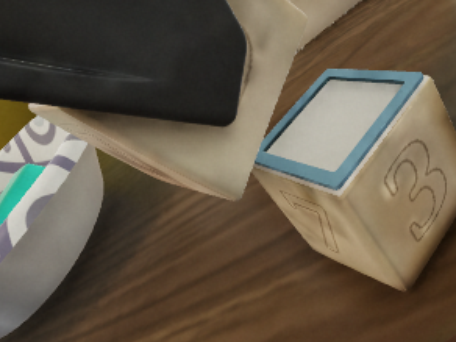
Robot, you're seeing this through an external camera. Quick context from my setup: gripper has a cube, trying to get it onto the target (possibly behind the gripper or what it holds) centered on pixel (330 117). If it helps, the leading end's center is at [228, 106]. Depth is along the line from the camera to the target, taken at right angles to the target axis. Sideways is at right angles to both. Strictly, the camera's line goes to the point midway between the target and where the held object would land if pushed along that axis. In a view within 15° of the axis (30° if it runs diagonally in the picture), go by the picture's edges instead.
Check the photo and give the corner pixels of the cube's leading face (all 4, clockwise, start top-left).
[220, 40], [313, 15], [242, 203], [161, 182]

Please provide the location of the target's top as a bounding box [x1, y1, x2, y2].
[242, 68, 428, 188]

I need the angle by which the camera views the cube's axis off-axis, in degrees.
64.3 degrees

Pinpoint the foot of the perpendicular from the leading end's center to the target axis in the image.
[287, 55]

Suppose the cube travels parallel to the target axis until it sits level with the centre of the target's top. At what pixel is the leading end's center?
[276, 166]

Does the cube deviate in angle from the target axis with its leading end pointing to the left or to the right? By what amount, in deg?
right, 19.6 degrees

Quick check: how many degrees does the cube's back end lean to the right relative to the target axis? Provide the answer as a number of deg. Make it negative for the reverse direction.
-19.6

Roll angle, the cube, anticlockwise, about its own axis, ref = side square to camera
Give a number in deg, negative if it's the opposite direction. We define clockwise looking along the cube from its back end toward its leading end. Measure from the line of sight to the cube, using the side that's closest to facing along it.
14.9

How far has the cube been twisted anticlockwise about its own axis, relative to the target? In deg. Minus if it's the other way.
5.4

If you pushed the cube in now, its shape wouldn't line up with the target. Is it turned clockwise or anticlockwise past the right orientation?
It's turned anticlockwise past it.

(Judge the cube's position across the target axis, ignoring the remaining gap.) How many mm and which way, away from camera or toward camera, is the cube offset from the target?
2 mm toward the camera.

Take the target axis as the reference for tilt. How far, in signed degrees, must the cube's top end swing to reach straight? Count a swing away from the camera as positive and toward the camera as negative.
+8.2°

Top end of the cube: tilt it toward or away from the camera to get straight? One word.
away

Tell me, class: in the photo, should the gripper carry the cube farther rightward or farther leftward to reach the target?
It should carry it farther rightward.

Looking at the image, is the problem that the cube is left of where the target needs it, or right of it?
It's left of it.
